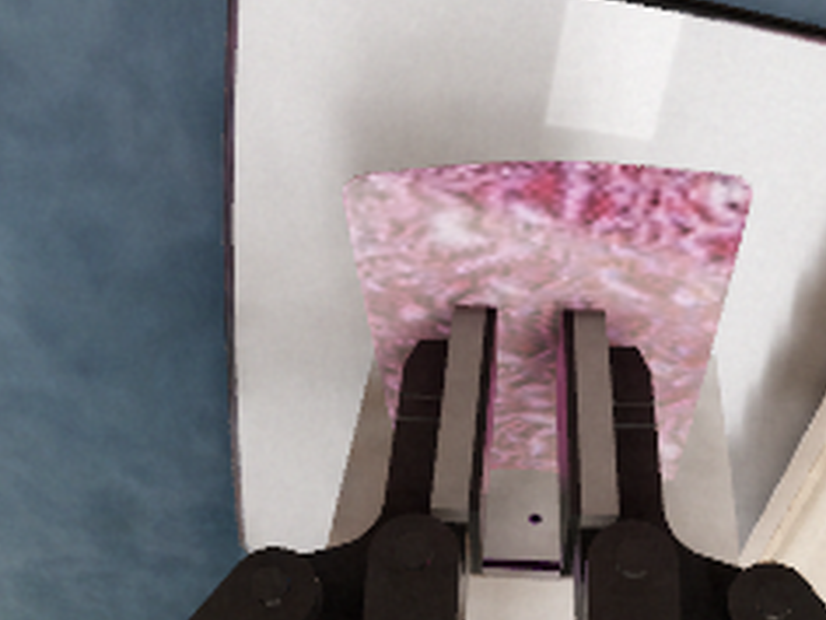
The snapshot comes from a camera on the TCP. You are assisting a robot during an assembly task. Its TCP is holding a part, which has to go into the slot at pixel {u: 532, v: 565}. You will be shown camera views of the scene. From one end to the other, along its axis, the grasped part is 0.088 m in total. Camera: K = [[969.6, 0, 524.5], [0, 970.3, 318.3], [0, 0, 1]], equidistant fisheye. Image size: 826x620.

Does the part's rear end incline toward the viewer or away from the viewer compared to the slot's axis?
toward
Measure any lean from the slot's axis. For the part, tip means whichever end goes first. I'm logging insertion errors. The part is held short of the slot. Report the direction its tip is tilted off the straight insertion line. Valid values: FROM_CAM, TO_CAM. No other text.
FROM_CAM
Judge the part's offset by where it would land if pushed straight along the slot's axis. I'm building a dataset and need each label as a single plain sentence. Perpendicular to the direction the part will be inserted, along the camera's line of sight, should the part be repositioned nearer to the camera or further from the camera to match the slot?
It should be repositioned nearer to the camera.
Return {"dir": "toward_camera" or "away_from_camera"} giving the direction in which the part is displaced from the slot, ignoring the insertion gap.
{"dir": "away_from_camera"}
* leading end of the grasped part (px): [537, 471]
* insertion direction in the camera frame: [-0.02, 0.77, 0.64]
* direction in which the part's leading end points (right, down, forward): [-0.01, 0.60, 0.80]
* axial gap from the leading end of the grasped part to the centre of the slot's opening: 21.1 mm
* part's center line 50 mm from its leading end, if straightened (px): [544, 281]
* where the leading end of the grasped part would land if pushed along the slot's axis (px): [535, 533]
